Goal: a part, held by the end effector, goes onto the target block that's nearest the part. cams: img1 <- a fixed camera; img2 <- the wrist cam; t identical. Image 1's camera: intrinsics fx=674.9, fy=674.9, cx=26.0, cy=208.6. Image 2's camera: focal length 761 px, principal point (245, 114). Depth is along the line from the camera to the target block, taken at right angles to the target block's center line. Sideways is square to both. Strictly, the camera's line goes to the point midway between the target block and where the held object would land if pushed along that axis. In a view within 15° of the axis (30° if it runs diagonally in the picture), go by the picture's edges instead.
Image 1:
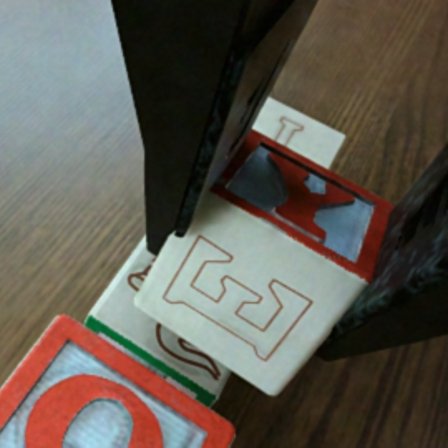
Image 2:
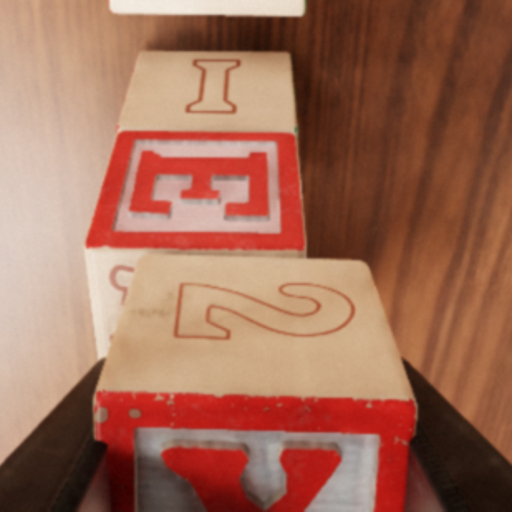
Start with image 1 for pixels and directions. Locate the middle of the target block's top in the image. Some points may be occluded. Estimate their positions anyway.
(184, 301)

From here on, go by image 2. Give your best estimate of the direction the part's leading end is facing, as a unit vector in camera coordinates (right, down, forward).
[0.00, -0.25, 0.97]

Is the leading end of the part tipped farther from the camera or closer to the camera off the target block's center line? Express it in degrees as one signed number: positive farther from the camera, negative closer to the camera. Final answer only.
16

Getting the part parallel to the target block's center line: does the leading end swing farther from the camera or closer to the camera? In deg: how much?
closer, 16°

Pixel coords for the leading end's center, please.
(249, 357)

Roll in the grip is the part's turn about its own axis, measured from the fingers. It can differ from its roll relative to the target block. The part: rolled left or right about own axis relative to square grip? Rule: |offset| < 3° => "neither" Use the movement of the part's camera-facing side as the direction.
neither

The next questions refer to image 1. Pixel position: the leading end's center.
(224, 309)

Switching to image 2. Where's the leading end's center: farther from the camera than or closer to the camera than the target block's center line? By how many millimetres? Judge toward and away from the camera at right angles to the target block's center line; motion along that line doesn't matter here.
closer, 0.6 mm

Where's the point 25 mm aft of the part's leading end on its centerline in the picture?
(250, 493)

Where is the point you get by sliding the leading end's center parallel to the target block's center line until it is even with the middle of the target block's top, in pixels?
(250, 331)

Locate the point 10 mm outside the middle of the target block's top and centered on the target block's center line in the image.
(191, 390)

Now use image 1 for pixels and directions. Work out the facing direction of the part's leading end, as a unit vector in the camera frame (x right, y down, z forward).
[-0.27, 0.75, 0.60]

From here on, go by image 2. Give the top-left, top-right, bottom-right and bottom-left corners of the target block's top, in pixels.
(80, 247), (307, 249), (297, 405), (101, 403)

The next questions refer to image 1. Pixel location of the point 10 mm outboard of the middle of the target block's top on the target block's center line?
(199, 276)

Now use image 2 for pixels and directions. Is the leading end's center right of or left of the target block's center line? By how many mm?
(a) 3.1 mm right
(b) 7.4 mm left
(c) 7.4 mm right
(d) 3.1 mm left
c

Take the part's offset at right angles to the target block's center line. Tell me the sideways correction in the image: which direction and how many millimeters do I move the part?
Left, 7.4 mm

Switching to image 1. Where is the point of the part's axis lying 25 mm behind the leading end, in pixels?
(288, 215)

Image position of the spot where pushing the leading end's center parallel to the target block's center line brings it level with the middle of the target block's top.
(216, 320)

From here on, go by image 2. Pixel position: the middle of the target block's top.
(197, 331)

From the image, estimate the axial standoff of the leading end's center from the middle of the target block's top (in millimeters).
4.7 mm
